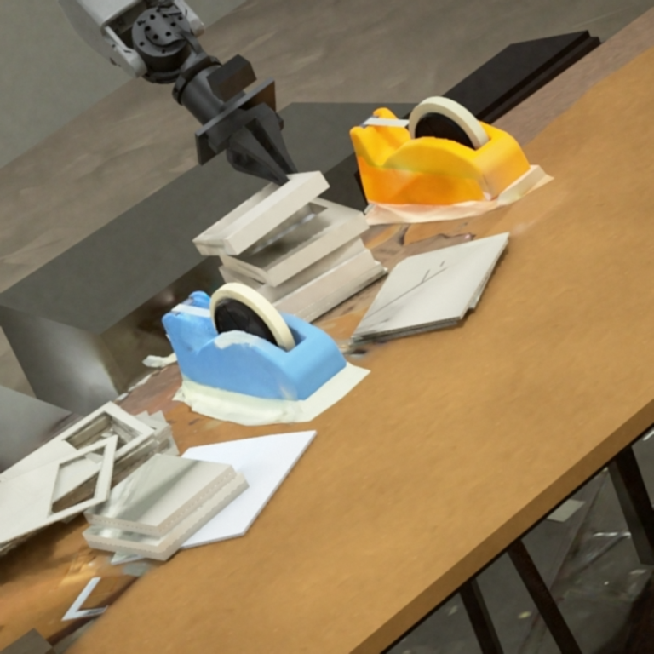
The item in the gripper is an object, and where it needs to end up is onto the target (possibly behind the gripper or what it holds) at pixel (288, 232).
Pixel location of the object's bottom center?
(264, 221)

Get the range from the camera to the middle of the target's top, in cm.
258.4 cm

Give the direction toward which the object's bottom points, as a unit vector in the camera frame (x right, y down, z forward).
[0.54, 0.81, 0.21]

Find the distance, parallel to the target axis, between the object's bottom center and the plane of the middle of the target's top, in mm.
23.1 mm

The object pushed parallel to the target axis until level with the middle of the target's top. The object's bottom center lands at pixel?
(273, 240)

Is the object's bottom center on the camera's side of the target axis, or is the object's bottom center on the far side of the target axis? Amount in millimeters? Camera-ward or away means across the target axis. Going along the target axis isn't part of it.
Can't tell exactly from this view: somewhere between 11.0 mm to the camera's side and 2.0 mm to the far side. I'd look again from closer, or from another side.

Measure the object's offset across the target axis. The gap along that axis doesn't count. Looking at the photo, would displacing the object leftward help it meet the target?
No

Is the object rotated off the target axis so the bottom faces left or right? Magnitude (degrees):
Right, 9°

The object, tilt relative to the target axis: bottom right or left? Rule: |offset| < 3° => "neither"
Right

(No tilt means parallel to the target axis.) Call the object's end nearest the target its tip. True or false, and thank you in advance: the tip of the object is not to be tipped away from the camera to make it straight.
False

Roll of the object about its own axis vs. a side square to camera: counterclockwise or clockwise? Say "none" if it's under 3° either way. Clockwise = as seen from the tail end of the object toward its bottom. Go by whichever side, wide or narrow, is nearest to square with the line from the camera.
Counterclockwise
